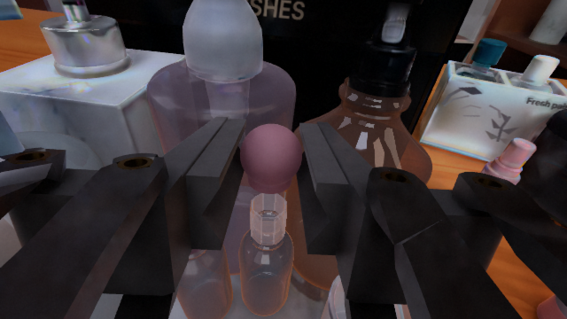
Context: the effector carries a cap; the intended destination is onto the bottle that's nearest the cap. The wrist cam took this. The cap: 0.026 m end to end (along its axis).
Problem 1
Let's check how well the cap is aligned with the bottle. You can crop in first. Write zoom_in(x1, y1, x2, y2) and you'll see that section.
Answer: zoom_in(180, 100, 340, 260)
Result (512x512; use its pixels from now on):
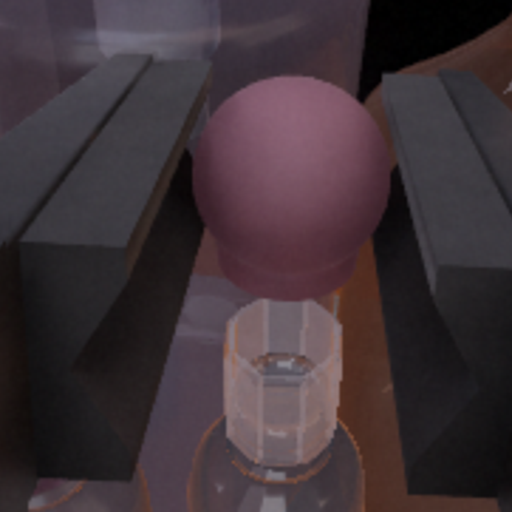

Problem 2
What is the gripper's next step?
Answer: Swing the cap's back end 4° toward the camera, pivoting on its lower end. Then push it straight on.
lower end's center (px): (287, 255)
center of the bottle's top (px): (285, 335)
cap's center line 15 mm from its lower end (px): (292, 162)
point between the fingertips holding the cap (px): (293, 146)
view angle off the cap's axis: 51°
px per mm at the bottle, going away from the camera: 5.1
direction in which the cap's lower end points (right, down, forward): [-0.08, 0.82, 0.56]
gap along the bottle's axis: 16 mm
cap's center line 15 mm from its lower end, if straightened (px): (291, 168)
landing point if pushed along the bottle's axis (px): (283, 335)
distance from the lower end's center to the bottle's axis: 0 mm
